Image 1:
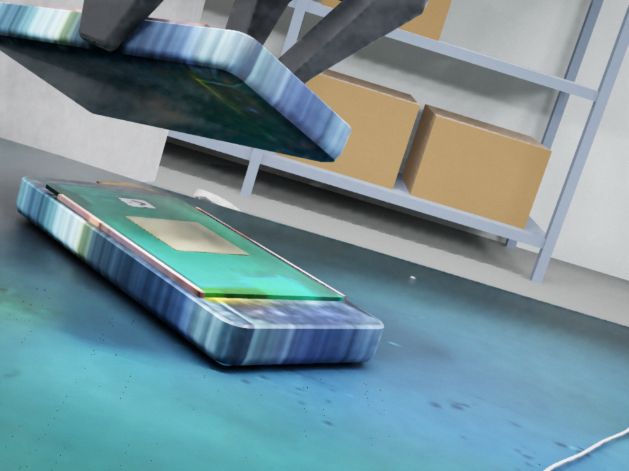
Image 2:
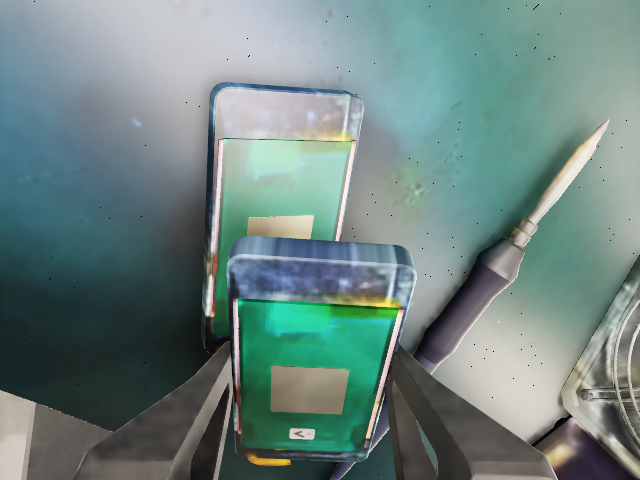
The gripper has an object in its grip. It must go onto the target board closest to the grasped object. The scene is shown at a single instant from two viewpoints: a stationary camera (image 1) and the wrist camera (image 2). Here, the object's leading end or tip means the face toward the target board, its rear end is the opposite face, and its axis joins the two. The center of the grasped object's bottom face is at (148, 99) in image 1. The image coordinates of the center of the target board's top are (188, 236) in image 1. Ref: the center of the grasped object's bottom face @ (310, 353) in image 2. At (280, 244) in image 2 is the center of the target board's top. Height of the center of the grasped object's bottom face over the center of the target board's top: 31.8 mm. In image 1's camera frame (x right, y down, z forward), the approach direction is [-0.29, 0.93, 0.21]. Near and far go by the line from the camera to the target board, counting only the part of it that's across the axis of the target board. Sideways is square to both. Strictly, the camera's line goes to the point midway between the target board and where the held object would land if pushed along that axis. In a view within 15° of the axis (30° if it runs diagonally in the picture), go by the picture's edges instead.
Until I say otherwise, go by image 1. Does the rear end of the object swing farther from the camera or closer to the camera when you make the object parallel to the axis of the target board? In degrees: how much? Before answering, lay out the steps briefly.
If it were straight, the object would be seen about 82° from end-on
It's seen about 103° from end-on
Its rear end leans 103 - 82 = 21° farther from the camera, so its leading end points closer to the camera
Answer: closer, 21 degrees
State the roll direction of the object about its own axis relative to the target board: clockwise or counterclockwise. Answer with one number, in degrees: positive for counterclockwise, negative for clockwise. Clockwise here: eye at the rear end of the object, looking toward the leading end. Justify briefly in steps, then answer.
Across its leading end, its midline runs from (86, 53) to (203, 140)
Matched to the target board, that would run from (81, 52) to (208, 141)
So it's rolled about 5° counterclockwise
Answer: 5
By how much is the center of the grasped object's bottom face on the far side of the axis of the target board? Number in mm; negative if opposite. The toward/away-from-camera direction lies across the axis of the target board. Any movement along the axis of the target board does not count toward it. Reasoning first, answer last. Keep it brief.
Image 1: leading end at (148, 99), target board at (188, 236)
Image 2: leading end at (310, 353), target board at (280, 244)
Let g be the gap along the axis, d the offset away from image 1's camera, and s the offset to the right in image 1
s ≈ -21.5 mm
In image 1 it looks 35.8 mm out along the axis: 0.97 g + 0.25 d + 0.01 s = 35.8
In image 2 it looks -13.0 mm across the axis (right is positive): -0.95 d - 0.31 s = -13.0
Solving: g = 31.8 mm, d = 20.7 mm
Answer: 20.7
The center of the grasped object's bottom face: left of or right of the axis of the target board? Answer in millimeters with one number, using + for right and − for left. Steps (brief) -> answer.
Leading end at (148, 99), target board at (188, 236)
Gap along the axis ≈ 31.8 mm
Pushed straight on, it lands at (121, 200)
Its miss has a component of 74.2 px left
Scale that way ≈ 3.45 px/mm
Offset = 74.2 / 3.45 = 21.5 mm
Answer: -21.5
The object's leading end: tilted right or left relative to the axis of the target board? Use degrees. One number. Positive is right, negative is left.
-9
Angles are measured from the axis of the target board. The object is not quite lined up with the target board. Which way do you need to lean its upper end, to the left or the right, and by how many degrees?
To the left, 9°
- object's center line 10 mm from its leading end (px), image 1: (162, 69)
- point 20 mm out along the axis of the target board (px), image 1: (207, 170)
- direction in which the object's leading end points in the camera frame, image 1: [-0.39, 0.90, -0.18]
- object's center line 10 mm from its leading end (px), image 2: (310, 375)
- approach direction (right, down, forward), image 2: [-0.38, -0.46, 0.80]
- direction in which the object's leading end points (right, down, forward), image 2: [0.00, -0.62, 0.79]
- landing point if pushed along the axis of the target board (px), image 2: (283, 304)
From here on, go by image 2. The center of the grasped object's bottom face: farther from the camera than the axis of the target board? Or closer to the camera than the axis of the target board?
farther
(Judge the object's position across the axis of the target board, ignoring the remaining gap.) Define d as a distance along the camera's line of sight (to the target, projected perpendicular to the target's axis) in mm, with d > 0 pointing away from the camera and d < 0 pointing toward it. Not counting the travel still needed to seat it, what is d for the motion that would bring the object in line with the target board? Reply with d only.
-27.5
